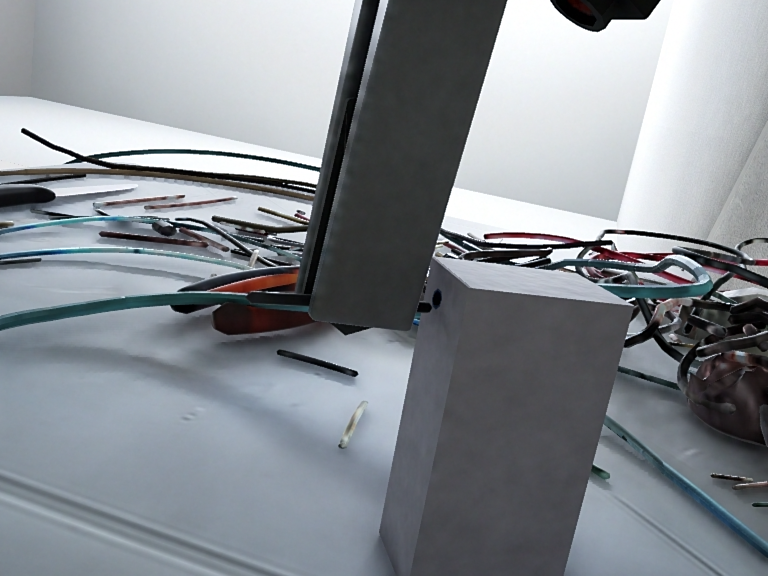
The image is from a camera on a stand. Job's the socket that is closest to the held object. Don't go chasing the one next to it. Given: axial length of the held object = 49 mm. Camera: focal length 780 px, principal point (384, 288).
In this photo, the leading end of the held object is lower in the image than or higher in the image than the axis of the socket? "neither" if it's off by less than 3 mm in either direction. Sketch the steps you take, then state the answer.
Leading end at (432, 307), socket at (436, 298)
Gap along the axis ≈ 1.3 mm
Pushed straight in, it lands at (437, 308)
Its miss has a component of 9.3 px toward the bottom of the picture
Scale that way ≈ 3.89 px/mm
Offset = 9.3 / 3.89 = 2.4 mm
Answer: neither
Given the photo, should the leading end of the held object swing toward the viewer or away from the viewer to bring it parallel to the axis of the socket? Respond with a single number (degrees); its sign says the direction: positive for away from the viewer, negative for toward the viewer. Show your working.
If it were straight, the held object would be seen about 71° from end-on
It's seen about 64° from end-on
Its tail end leans 71 - 64 = 7° toward the viewer, so its leading end points away from the viewer
Answer: -7
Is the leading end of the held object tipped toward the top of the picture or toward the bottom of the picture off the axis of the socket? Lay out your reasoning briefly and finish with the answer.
Leading end at (432, 307)
30 mm back along its center line: (321, 301)
If it were straight, that would be at (317, 296)
The difference has a component of 4.6 px toward the bottom of the picture
At about 4.11 px/mm, that's 4.6 / 4.11 = 1.1 mm
Its tail end leans asin(1.1 / 30) = 2° that way, so its leading end points toward the top of the picture
Answer: Up
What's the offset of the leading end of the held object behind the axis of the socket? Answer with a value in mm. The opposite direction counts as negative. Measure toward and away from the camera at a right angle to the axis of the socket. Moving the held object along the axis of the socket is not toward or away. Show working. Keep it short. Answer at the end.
Leading end at (432, 307), socket at (436, 298)
Gap along the axis ≈ 1.3 mm
Pushed straight in, it lands at (437, 308)
Its miss has a component of 1.4 px toward the viewer
Scale that way ≈ 1.32 px/mm
Offset = 1.4 / 1.32 = 1.1 mm
Answer: -1.1
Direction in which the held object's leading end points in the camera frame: [0.92, 0.06, 0.39]
